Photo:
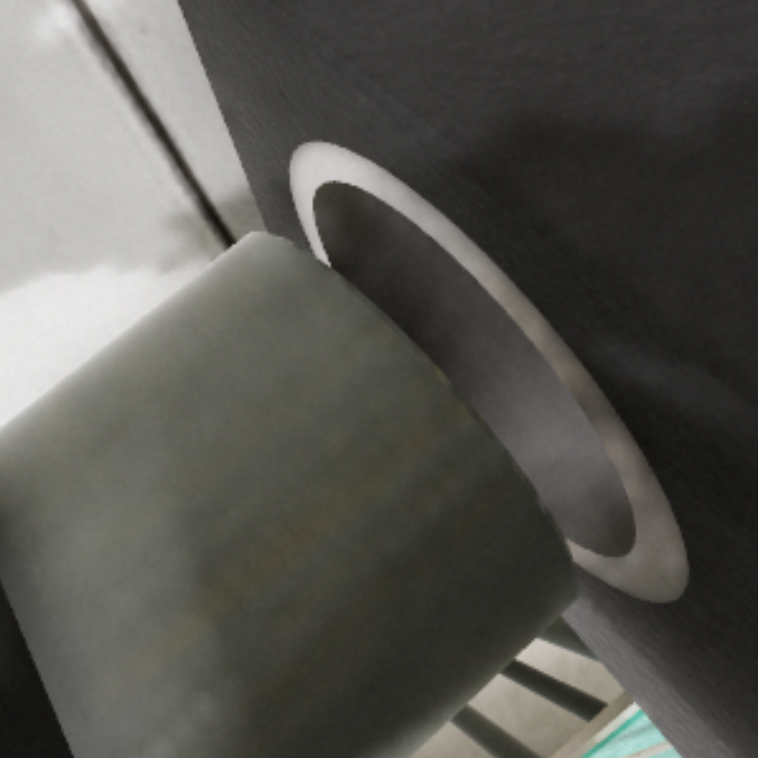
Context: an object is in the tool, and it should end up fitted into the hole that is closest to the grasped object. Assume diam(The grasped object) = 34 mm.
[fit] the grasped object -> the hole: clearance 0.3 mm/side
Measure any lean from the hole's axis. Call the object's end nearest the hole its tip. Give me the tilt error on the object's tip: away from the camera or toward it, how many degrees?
Away from the camera, 2.2°
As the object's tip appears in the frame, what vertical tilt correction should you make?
Tip tilted down
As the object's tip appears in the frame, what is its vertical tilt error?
Tip tilted up
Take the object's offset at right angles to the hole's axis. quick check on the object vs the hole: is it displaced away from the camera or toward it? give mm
toward the camera, 1.7 mm
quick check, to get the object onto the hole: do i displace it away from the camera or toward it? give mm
away from the camera, 1.7 mm
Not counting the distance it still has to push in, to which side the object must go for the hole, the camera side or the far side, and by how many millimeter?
To the far side, 1.7 mm.
